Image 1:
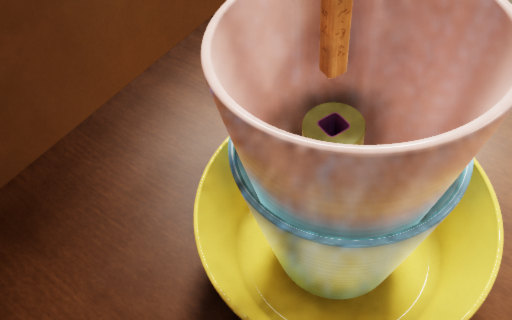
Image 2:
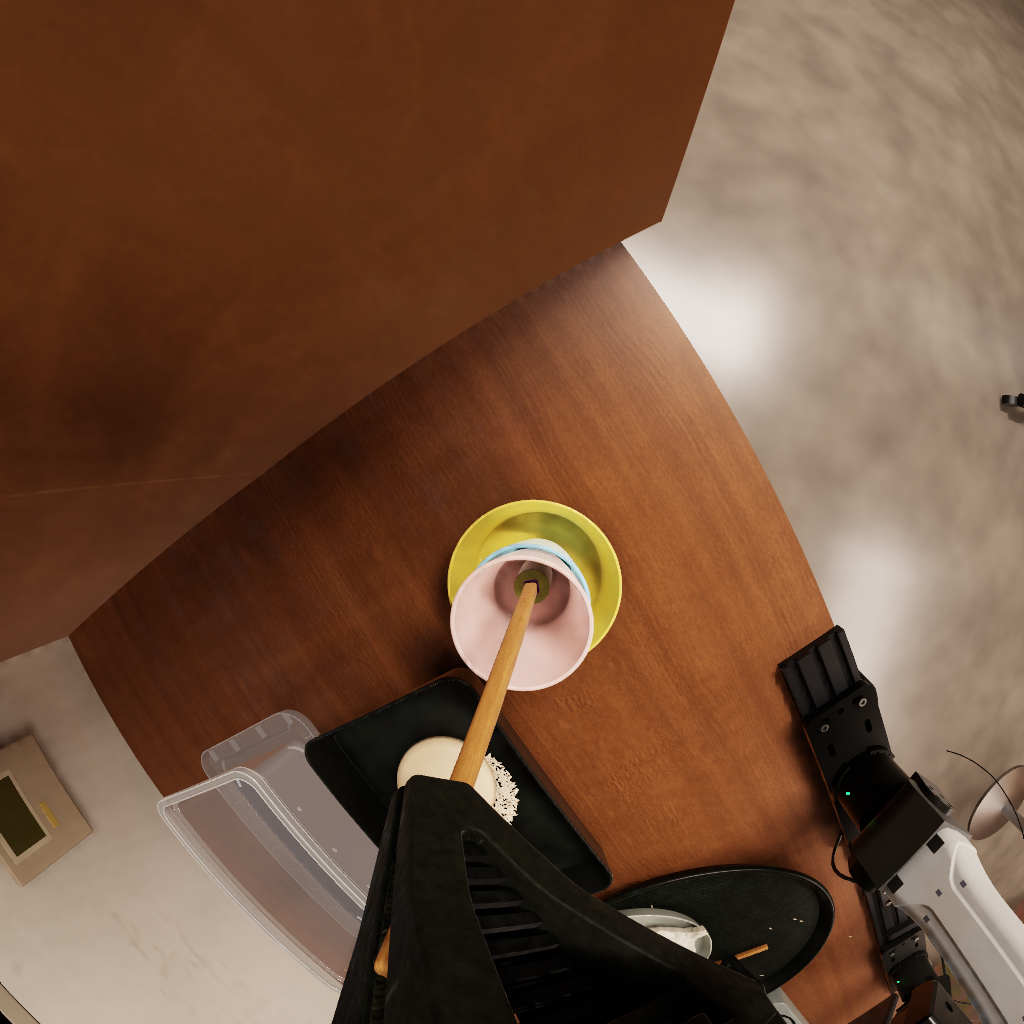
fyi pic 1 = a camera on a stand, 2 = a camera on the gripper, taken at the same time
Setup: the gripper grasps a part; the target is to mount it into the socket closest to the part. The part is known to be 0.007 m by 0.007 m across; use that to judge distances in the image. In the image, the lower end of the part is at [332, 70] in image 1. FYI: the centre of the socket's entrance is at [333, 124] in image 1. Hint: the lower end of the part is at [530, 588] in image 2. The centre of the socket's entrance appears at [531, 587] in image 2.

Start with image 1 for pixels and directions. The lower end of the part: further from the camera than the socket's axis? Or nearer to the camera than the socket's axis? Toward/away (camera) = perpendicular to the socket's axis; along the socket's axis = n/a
Further

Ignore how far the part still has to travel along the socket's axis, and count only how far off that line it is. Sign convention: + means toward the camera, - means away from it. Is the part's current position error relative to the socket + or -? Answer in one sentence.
The error is -.

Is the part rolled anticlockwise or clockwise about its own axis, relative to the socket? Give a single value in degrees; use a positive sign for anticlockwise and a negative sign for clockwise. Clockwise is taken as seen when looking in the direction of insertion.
-5

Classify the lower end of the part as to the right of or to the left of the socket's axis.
Left

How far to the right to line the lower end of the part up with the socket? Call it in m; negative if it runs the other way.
0.001

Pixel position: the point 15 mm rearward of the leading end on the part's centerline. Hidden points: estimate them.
[334, 29]

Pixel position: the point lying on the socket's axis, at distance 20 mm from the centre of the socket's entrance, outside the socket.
[336, 81]

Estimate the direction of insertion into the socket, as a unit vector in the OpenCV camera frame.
[0.12, 0.60, 0.79]

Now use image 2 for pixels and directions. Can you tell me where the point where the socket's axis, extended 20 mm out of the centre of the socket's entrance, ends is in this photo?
[528, 596]

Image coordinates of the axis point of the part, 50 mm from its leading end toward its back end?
[521, 615]

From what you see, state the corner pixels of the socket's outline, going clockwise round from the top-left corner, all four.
[523, 581], [537, 579], [539, 593], [525, 594]

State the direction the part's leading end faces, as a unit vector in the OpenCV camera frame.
[0.12, -0.11, 0.99]

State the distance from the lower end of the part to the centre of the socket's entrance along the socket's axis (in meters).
0.020 m

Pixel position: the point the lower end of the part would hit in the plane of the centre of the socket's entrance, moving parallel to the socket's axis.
[533, 579]

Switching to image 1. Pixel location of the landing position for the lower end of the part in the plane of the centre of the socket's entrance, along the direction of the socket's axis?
[330, 114]
